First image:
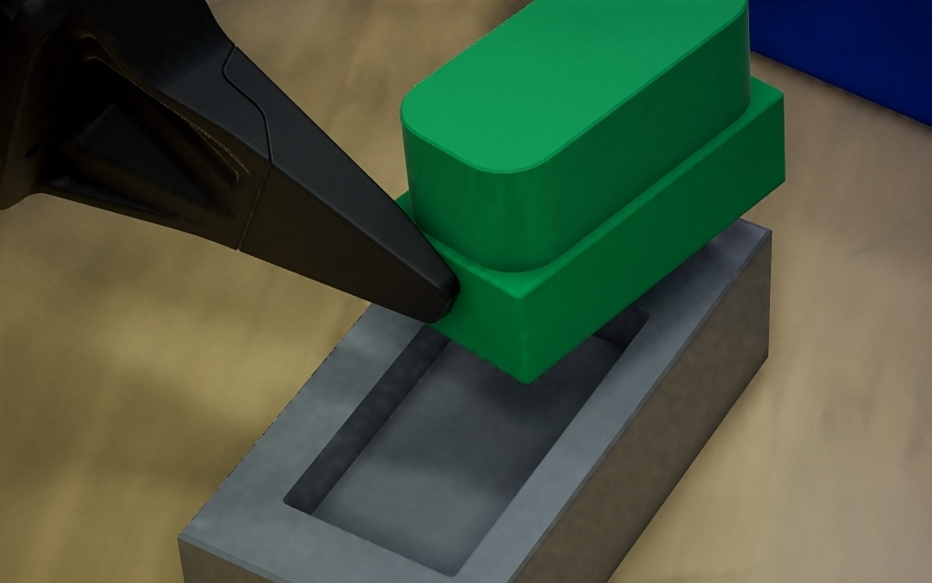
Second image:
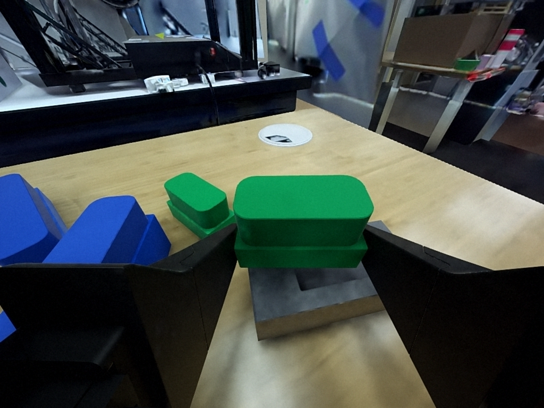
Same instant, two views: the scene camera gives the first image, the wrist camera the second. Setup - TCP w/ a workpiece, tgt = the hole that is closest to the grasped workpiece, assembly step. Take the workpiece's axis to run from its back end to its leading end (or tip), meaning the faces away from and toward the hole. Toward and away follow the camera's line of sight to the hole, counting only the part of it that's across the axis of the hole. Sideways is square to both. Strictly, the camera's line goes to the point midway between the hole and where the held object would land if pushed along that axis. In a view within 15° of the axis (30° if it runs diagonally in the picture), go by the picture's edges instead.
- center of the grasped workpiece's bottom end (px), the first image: (589, 239)
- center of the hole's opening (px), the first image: (470, 406)
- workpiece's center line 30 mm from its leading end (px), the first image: (579, 97)
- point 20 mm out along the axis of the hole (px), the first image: (464, 321)
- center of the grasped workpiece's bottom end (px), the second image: (295, 242)
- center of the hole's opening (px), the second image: (340, 256)
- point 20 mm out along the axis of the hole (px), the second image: (348, 237)
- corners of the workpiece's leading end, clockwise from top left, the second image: (245, 222), (343, 221), (357, 268), (239, 267)
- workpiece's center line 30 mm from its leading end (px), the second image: (299, 208)
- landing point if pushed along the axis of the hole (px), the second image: (294, 257)
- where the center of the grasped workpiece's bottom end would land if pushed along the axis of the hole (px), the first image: (590, 302)
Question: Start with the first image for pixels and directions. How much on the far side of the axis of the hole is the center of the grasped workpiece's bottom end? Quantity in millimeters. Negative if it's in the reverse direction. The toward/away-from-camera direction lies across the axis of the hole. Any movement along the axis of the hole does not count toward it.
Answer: +22
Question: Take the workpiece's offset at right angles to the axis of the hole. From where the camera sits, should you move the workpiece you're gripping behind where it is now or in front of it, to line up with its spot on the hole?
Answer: In front
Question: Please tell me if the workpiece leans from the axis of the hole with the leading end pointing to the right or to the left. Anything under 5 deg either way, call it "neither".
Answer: neither
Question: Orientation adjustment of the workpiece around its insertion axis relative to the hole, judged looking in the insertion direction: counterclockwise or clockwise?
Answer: counterclockwise
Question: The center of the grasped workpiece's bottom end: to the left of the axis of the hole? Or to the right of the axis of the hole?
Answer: right
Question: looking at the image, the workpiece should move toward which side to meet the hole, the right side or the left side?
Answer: the left side
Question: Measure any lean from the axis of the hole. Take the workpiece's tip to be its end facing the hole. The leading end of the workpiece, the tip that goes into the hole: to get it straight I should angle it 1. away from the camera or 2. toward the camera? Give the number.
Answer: 1
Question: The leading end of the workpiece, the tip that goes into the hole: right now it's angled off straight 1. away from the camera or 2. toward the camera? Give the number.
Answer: 2
